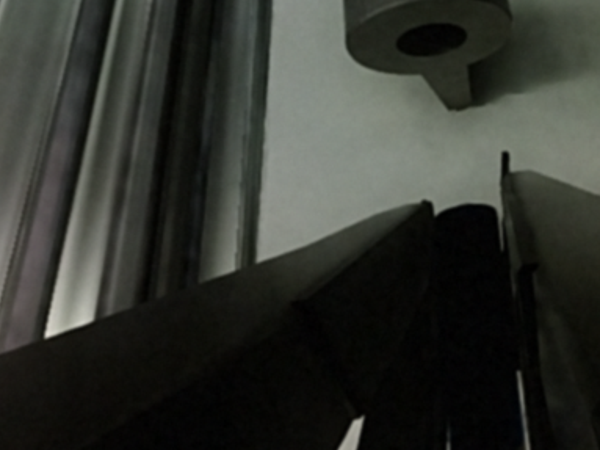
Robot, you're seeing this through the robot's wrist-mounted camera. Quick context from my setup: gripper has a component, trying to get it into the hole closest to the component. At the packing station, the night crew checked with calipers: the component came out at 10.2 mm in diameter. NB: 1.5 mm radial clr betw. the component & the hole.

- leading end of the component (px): x=465, y=205
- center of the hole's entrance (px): x=431, y=40
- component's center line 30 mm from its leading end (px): x=487, y=435
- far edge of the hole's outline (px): x=434, y=55
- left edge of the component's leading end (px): x=434, y=209
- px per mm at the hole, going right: 5.5
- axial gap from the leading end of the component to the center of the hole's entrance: 29.0 mm
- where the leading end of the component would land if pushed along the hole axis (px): x=441, y=48
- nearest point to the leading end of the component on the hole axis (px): x=455, y=203
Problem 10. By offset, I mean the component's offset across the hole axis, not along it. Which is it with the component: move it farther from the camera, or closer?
Move it closer to the camera, 4.1 mm.
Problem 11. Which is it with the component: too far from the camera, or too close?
Too far from the camera, 4.1 mm.
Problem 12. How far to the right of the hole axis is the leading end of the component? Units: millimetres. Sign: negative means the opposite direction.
+1.5
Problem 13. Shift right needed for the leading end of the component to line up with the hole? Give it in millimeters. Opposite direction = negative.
-1.5
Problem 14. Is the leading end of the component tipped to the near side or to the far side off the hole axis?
far side
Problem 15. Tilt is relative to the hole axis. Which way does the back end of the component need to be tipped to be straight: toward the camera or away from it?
The back end needs to be tipped away from the camera.
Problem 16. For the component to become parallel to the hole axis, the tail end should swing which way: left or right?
right
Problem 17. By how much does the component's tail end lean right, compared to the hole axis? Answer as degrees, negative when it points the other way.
-3
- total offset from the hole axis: 4.3 mm
